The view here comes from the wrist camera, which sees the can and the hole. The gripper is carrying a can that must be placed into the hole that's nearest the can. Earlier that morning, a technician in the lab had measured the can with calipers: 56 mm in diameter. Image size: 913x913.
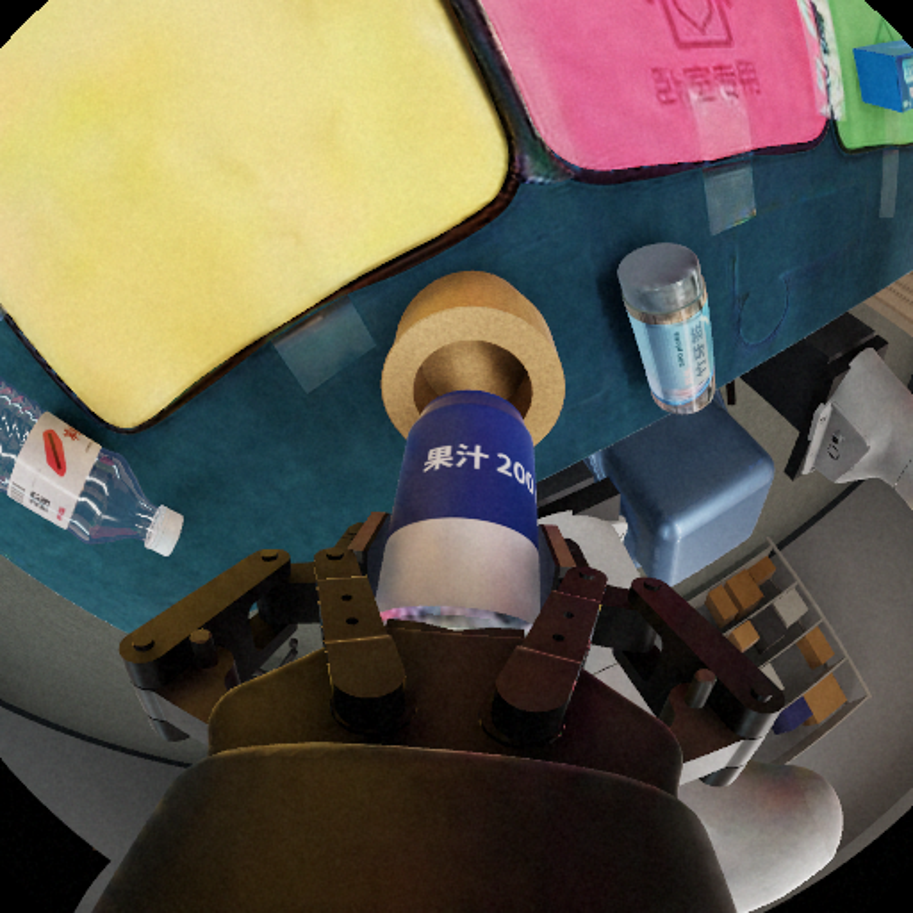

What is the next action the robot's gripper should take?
Tilt the can's rear end 9° towards the camera, pivoting on its leading end. Move the can 11.0 mm towards the camera. Then push it straight in.
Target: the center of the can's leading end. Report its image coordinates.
x=471, y=430
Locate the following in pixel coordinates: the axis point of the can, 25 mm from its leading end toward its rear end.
x=468, y=473
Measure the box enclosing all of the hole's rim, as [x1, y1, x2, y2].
[413, 339, 532, 442]
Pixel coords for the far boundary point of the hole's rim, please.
x=469, y=442
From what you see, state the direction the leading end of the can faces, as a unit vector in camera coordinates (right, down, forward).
[0.08, -0.75, 0.66]
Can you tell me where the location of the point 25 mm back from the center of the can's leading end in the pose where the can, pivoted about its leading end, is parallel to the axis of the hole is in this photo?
x=469, y=466
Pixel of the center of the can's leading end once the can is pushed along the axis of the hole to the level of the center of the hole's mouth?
x=472, y=414
